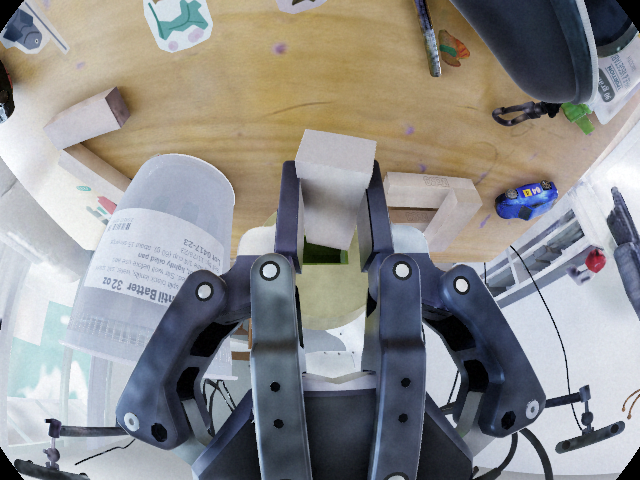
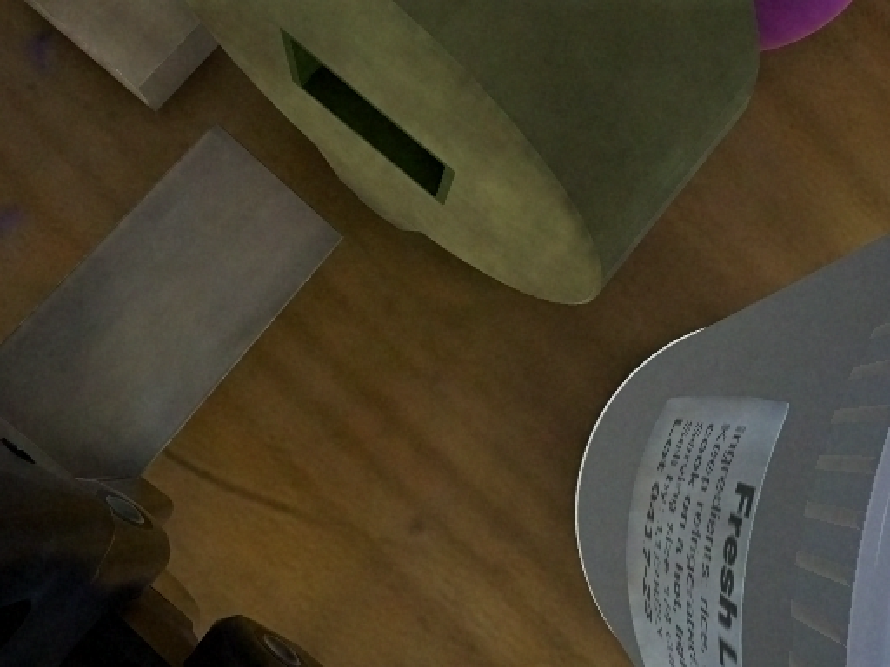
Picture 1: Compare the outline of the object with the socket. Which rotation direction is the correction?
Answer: Counterclockwise
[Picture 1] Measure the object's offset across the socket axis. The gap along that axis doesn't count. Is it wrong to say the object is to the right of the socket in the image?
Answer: No
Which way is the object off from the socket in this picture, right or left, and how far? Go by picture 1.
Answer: Right, 4.1 mm
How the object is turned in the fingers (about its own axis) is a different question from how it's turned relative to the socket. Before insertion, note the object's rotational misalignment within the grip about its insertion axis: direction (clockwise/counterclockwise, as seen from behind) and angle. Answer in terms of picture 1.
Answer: Clockwise, 13°
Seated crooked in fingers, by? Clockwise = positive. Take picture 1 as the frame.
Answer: +13°
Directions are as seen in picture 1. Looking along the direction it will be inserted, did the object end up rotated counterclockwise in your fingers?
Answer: No
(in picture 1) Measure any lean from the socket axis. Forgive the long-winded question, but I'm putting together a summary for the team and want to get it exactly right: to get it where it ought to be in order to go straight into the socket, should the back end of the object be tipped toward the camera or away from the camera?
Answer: Away
